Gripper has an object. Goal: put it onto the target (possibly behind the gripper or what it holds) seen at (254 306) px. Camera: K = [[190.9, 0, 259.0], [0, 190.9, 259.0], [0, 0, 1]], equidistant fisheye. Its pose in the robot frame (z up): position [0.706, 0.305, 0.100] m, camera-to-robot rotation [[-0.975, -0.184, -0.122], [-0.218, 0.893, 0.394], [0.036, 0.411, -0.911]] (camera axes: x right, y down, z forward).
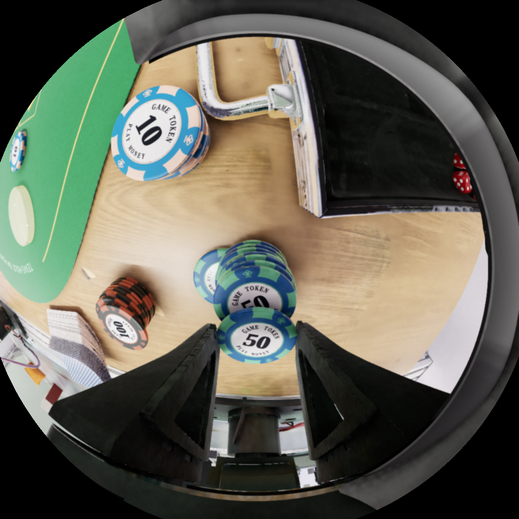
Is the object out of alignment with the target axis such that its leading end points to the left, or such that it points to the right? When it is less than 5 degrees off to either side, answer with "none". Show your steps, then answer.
Leading end at (256, 336)
10 mm back along its center line: (257, 352)
If it were straight, that would be at (257, 352)
The difference has a component of 0.2 px to the left
At about 2.17 px/mm, that's 0.2 / 2.17 = 0.1 mm
Its rear end leans asin(0.1 / 10) = 1° that way, so its leading end points to the right
Final answer: none

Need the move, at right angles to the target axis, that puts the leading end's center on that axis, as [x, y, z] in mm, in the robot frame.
[4.3, -16.0, 0.0]

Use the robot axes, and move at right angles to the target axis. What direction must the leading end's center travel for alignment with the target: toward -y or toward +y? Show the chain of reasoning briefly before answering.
Move to the right ≈ -0.5 mm, along [-0.97, -0.23, 0.00]
Move away from the viewer ≈ -16.5 mm, along [-0.23, 0.97, 0.00]
y: -0.5 × -0.23 + -16.5 × 0.97 = -15.9 mm
Final answer: -y

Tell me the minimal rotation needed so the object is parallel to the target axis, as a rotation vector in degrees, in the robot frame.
[-1, -1, 0]

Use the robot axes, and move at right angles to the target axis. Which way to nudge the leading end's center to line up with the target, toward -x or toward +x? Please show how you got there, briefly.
Move to the right ≈ -0.5 mm, along [-0.97, -0.23, 0.00]
Move away from the viewer ≈ -16.5 mm, along [-0.23, 0.97, 0.00]
x: -0.5 × -0.97 + -16.5 × -0.23 = 4.3 mm
Final answer: +x

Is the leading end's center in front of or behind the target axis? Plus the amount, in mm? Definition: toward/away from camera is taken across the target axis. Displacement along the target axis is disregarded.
16.5 mm behind

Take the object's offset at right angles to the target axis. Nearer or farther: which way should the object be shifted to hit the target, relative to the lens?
Nearer
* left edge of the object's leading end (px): (217, 336)
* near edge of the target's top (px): (253, 268)
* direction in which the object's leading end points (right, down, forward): [-0.03, -0.40, 0.92]
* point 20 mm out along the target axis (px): (255, 338)
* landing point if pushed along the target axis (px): (256, 330)
